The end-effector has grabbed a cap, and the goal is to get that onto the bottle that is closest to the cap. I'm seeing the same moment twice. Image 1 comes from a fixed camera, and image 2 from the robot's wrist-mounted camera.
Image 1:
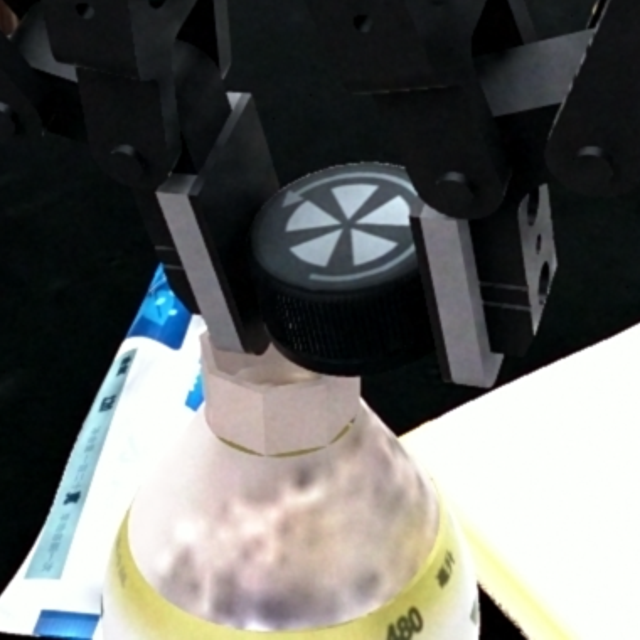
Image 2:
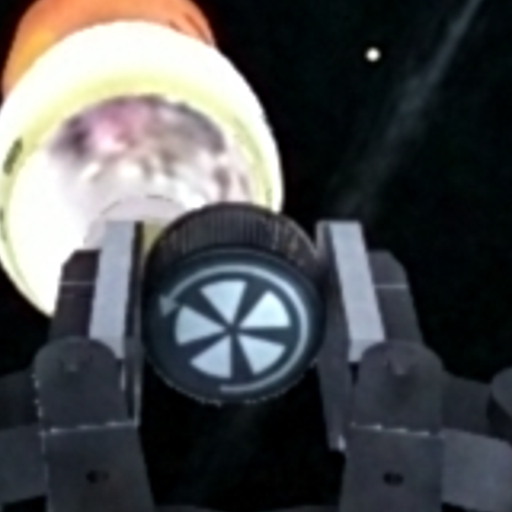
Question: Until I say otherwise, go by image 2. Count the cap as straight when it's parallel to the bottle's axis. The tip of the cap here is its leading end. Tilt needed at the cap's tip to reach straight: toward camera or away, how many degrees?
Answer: Away, 8°
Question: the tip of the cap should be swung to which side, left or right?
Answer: left
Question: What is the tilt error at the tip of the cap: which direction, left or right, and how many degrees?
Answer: Right, 8°
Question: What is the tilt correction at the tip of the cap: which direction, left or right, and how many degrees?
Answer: Left, 8°
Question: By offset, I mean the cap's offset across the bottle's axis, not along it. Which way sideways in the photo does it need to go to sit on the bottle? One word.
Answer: left
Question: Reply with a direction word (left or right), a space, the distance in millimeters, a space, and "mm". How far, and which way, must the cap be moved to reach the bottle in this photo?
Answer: left 13.9 mm
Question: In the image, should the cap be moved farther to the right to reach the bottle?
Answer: No
